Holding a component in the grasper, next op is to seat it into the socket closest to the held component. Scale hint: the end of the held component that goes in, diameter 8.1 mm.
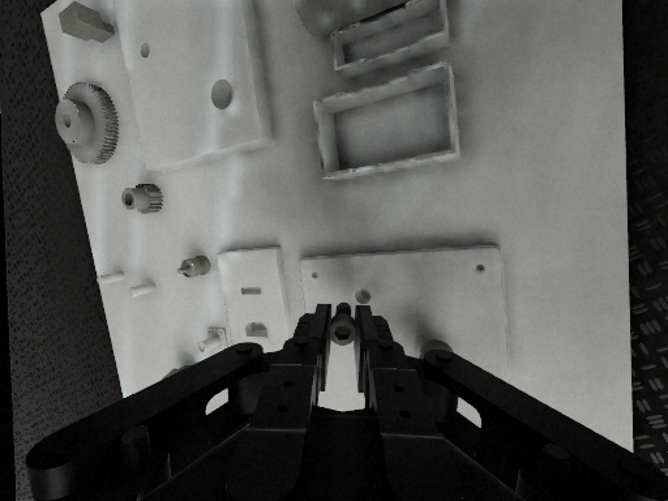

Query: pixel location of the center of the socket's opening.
[362, 296]
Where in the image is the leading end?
[343, 309]
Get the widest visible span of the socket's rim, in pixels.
16
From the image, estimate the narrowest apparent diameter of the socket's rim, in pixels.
14
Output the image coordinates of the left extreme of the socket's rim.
[355, 295]
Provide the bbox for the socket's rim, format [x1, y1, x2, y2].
[355, 288, 370, 304]
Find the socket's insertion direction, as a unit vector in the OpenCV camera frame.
[0.42, -0.16, 0.89]
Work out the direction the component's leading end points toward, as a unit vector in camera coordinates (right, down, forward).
[0.05, -0.20, 0.98]
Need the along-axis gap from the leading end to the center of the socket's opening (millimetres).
12.9
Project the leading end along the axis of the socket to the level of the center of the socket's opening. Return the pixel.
[352, 302]
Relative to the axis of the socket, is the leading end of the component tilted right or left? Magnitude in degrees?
22.2° left
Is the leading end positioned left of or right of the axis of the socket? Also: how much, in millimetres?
6.0 mm left
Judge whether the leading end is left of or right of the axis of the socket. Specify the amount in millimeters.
6.0 mm left
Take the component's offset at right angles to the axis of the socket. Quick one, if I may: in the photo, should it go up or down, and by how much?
Up, 4.2 mm
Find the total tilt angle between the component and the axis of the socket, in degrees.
22.3
